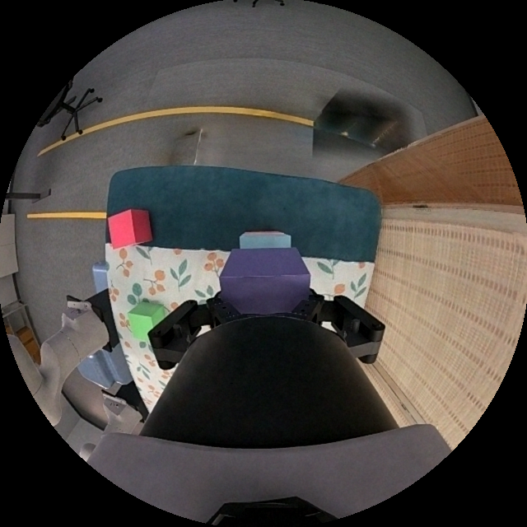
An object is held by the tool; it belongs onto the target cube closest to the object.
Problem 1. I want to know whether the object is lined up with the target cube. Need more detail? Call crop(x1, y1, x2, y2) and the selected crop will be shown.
crop(190, 210, 340, 360)
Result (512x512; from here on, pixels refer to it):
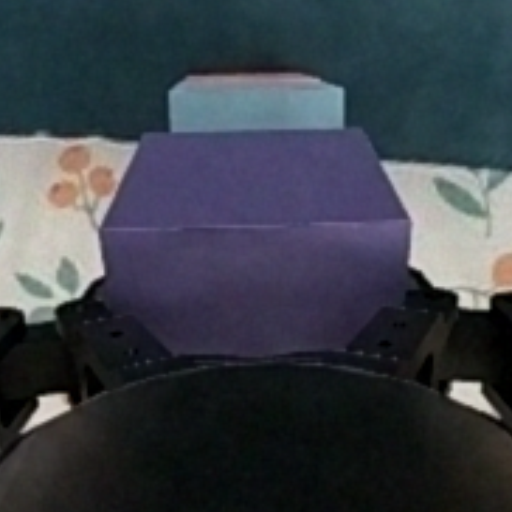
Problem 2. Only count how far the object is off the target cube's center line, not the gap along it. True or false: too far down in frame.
True
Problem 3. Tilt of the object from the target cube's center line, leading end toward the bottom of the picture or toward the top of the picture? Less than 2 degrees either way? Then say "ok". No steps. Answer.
up
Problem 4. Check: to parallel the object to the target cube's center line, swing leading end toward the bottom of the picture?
yes
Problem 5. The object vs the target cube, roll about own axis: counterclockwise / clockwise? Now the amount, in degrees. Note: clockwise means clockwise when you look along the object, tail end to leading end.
counterclockwise, 1 degree
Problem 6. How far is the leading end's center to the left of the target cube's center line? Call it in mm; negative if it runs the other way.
3.9
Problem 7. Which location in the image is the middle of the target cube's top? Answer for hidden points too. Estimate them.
x=258, y=176
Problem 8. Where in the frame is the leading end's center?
x=255, y=228
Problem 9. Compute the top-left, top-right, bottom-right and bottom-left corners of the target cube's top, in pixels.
x=168, y=90, x=345, y=87, x=342, y=256, x=175, y=262
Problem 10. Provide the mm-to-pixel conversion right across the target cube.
2.5
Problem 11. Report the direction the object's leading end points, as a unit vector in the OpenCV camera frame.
[0.00, -0.38, 0.92]
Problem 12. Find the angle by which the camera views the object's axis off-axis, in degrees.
27 degrees
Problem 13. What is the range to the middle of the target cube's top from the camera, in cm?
25.3 cm
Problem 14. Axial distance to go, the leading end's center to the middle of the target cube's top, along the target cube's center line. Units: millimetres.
Hard to tell when looking along the axis: probably 26 to 52 mm. A look from the side would settle it.
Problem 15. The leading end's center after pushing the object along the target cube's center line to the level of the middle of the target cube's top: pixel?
x=249, y=200
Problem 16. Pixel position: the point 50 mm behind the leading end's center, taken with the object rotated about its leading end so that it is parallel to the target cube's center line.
x=267, y=279
